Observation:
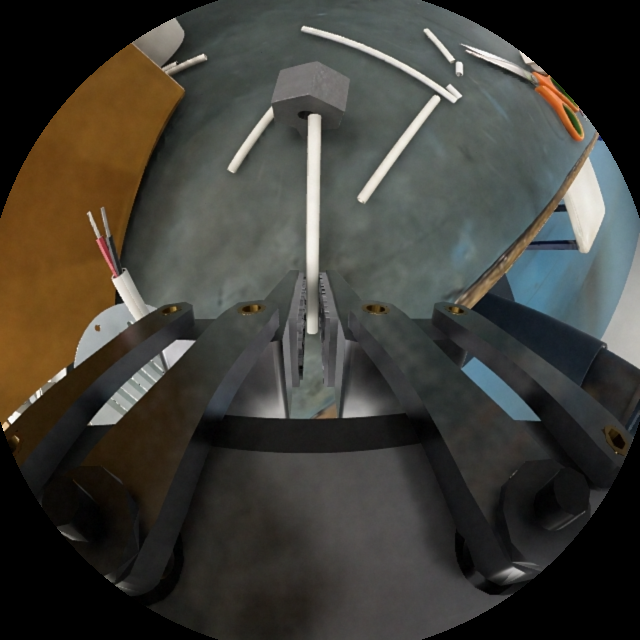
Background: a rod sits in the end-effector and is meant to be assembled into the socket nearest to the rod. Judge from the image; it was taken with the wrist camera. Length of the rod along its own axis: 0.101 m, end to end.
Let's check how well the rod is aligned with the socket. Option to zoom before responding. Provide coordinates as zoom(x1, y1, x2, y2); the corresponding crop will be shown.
zoom(270, 90, 370, 190)
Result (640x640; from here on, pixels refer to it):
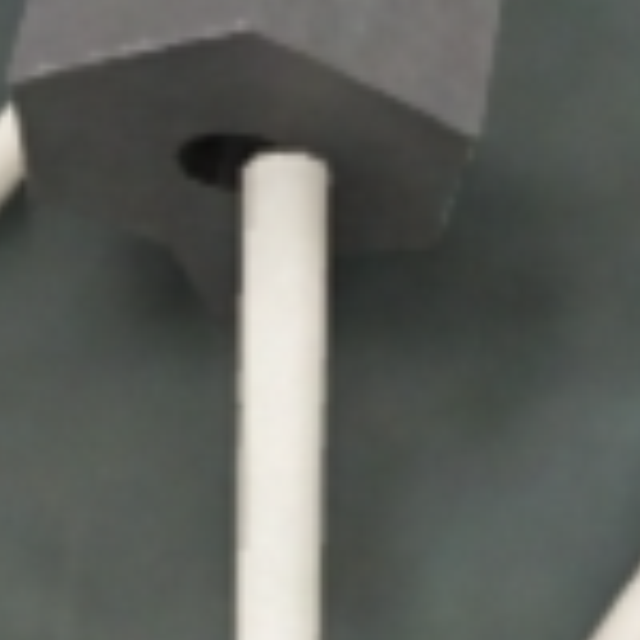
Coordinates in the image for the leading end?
(286, 169)
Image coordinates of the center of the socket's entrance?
(236, 163)
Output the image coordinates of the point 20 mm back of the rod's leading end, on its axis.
(281, 429)
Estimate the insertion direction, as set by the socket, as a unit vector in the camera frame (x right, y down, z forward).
[0.14, -0.94, -0.31]
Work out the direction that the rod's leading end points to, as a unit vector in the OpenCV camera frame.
[0.02, -0.90, -0.43]
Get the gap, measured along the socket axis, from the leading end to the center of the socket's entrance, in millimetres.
2.0
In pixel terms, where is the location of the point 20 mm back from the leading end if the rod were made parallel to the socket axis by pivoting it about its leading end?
(241, 416)
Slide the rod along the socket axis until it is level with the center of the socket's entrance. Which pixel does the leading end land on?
(290, 147)
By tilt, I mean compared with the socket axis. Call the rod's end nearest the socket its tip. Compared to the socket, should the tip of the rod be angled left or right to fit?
Right.
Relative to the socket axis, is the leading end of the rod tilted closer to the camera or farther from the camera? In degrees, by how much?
7 degrees closer
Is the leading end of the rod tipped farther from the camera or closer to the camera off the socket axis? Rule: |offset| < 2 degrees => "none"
closer
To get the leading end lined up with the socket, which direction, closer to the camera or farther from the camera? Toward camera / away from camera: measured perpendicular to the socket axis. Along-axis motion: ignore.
farther
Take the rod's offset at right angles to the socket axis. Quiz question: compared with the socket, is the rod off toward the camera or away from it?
Toward it
